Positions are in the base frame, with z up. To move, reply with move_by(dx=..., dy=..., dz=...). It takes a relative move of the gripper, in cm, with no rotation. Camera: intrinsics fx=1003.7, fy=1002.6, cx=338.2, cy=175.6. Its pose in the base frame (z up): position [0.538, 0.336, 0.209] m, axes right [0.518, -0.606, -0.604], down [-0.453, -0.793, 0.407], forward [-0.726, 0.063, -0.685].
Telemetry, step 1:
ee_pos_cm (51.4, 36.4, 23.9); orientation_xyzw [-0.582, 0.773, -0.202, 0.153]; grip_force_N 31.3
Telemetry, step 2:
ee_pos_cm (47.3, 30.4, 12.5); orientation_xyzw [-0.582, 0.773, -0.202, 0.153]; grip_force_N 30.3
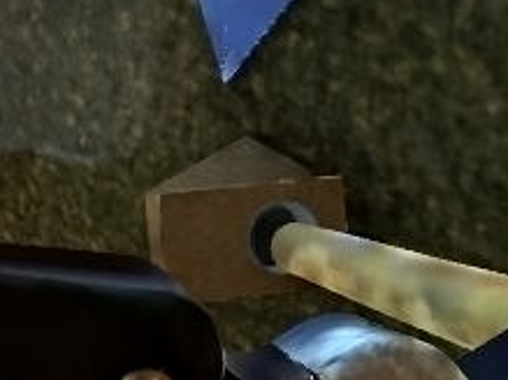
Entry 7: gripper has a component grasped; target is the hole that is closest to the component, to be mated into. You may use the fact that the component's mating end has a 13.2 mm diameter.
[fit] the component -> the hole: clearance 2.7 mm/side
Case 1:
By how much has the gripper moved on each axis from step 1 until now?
(-4.1, -6.0, -11.4)
